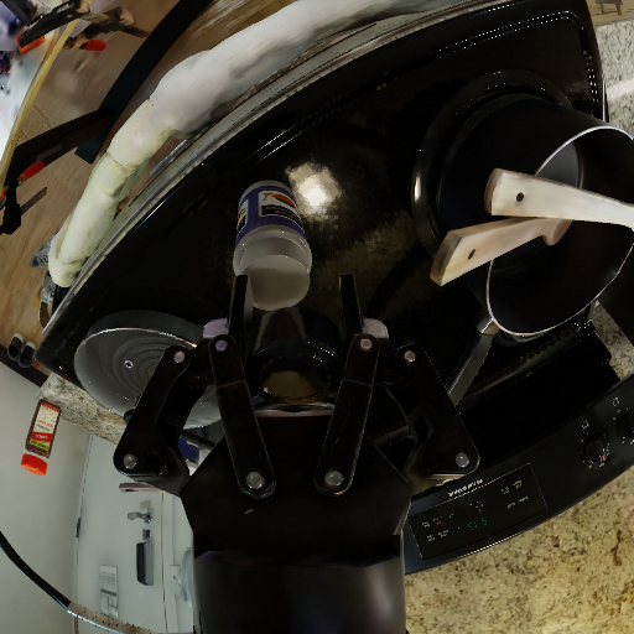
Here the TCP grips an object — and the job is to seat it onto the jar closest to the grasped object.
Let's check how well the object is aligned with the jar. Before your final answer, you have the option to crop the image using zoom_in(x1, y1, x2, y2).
zoom_in(180, 190, 400, 410)
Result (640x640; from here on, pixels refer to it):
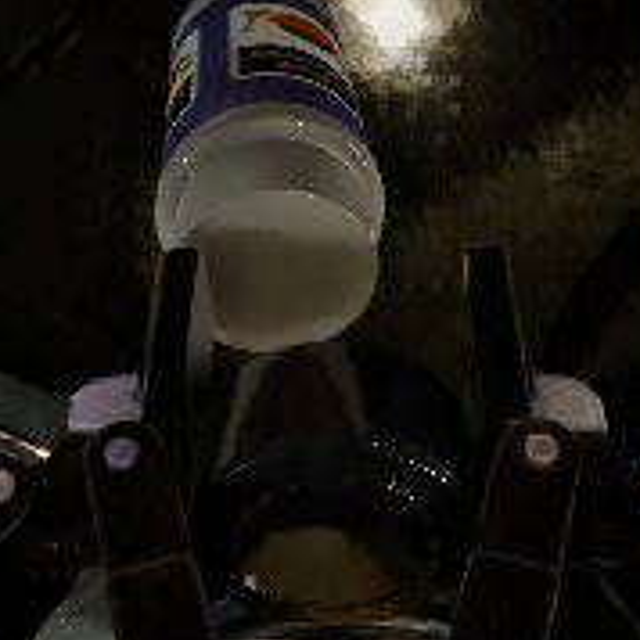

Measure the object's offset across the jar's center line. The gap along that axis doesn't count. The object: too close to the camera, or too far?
Too far

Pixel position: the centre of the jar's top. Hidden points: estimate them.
(276, 277)

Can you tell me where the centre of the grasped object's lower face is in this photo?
(333, 447)

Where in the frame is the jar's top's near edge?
(264, 190)

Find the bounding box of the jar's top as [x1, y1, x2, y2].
[173, 190, 378, 353]

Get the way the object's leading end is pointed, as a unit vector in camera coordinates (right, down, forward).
[-0.07, -0.64, 0.77]

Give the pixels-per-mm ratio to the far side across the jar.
4.2

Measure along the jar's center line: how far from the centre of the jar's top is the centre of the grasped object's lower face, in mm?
37.0 mm

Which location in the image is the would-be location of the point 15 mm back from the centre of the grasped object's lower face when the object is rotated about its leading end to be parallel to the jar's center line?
(344, 519)

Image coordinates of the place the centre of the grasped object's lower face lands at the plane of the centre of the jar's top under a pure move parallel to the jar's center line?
(311, 304)

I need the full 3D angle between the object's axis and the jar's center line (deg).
7 deg
